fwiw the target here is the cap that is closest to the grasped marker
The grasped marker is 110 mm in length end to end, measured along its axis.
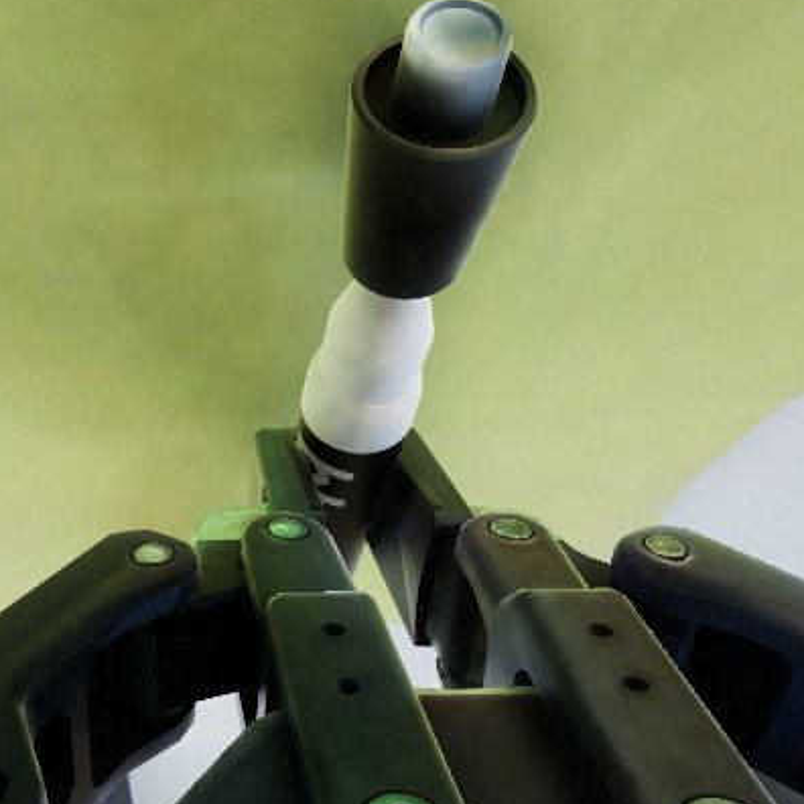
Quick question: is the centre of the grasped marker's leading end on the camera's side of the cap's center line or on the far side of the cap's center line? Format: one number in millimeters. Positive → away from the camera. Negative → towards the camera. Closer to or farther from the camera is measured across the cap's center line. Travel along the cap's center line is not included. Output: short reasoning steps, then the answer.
Leading end at [396, 272], cap at [402, 251]
Gap along the axis ≈ 3.7 mm
Pushed straight in, it lands at [402, 252]
Its miss has a component of 1.0 px towards the camera
Scale that way ≈ 6.21 px/mm
Offset = 1.0 / 6.21 = 0.2 mm
Answer: -0.2
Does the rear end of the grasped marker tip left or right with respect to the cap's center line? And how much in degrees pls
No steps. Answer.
left, 1°
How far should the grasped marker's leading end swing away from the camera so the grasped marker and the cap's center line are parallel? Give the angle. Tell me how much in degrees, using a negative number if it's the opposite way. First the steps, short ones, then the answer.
Leading end at [396, 272]
50 mm back along its center line: [334, 481]
If it were straight, that would be at [345, 467]
The difference has a component of 16.4 px towards the camera
At about 4.96 px/mm, that's 16.4 / 4.96 = 3.3 mm
Its rear end leans asin(3.3 / 50) = 4° that way, so its leading end points away from the camera
Answer: -4
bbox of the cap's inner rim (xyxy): [343, 206, 462, 297]
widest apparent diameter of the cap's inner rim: 119 px
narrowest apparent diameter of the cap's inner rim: 90 px
